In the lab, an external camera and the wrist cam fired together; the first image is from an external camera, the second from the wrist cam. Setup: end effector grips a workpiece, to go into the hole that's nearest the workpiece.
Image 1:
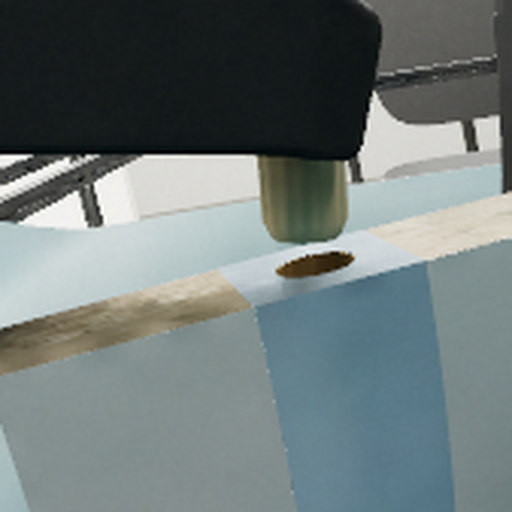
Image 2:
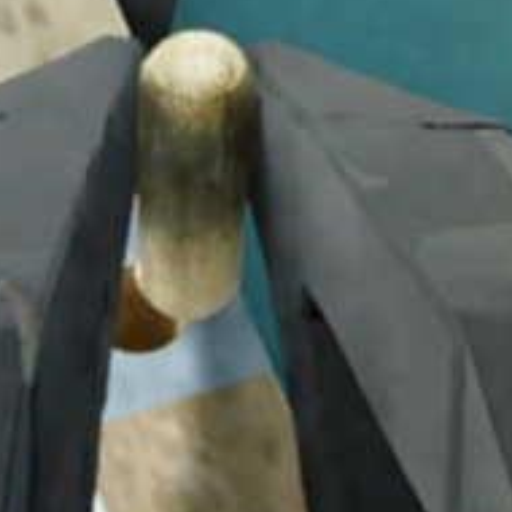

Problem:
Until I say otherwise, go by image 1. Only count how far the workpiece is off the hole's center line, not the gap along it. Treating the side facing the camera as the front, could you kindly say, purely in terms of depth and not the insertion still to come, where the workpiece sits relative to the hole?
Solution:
In front of it
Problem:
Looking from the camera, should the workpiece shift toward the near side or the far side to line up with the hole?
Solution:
Far side
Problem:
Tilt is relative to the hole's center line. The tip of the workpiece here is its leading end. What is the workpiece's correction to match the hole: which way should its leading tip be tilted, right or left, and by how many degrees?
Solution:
Right, 8 degrees
